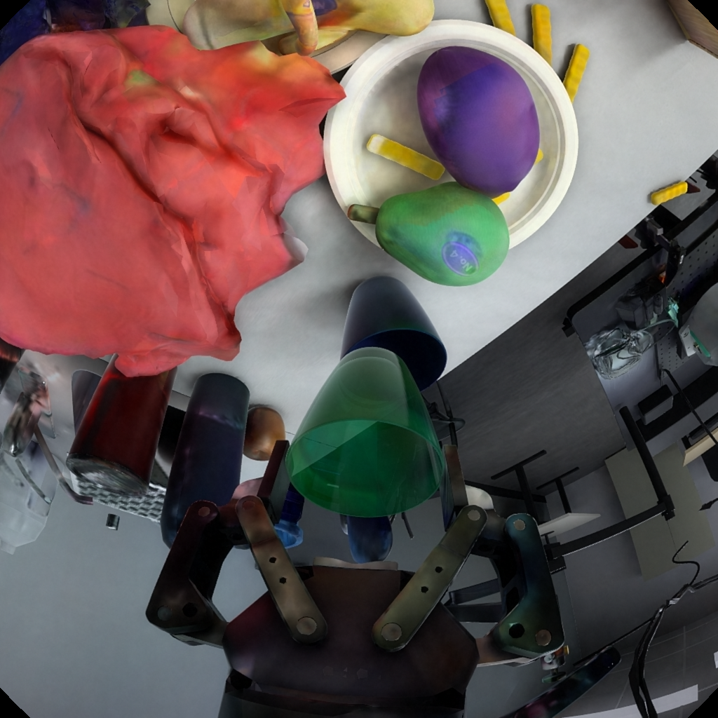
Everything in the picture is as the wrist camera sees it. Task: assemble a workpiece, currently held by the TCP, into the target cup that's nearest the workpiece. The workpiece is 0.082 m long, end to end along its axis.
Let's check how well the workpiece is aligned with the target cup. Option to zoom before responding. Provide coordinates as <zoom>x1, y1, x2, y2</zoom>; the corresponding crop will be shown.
<zoom>230, 290, 480, 540</zoom>
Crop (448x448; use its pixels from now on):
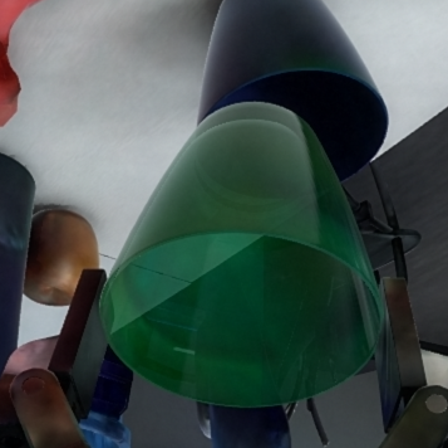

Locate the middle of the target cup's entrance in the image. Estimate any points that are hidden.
(293, 140)

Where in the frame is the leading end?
(254, 158)

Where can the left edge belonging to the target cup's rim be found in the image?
(200, 154)

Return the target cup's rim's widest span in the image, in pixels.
188

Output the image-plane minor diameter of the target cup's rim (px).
121

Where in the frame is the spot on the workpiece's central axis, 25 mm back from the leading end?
(252, 201)

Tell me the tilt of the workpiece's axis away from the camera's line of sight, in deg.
35.9

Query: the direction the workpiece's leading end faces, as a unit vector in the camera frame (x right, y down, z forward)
[0.06, -0.54, 0.84]

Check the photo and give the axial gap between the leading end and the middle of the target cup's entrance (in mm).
12.0

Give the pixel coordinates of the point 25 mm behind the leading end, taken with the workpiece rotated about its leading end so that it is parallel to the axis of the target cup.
(261, 214)

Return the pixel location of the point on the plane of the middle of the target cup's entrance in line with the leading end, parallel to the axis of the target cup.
(251, 134)

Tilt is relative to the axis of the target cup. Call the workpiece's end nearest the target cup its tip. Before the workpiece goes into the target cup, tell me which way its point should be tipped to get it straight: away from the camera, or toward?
Toward

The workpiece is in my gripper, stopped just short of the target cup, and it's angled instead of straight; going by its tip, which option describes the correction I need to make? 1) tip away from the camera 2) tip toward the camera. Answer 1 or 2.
2

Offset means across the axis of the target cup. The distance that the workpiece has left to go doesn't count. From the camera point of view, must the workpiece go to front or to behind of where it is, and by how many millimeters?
To behind, 7.4 mm

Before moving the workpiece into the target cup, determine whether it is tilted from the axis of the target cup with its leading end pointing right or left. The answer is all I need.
Right

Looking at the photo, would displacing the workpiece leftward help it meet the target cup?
No
